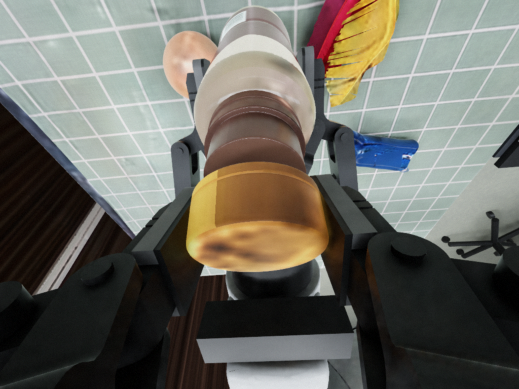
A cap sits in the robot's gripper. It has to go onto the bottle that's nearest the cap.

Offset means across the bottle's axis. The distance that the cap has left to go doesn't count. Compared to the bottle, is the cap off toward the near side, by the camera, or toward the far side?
Toward the far side, 2.2 mm.
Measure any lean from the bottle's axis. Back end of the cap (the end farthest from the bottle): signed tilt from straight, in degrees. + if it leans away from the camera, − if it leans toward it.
9°
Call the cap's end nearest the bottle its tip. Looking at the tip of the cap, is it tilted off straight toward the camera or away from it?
Toward
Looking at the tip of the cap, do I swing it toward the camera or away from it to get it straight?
Away
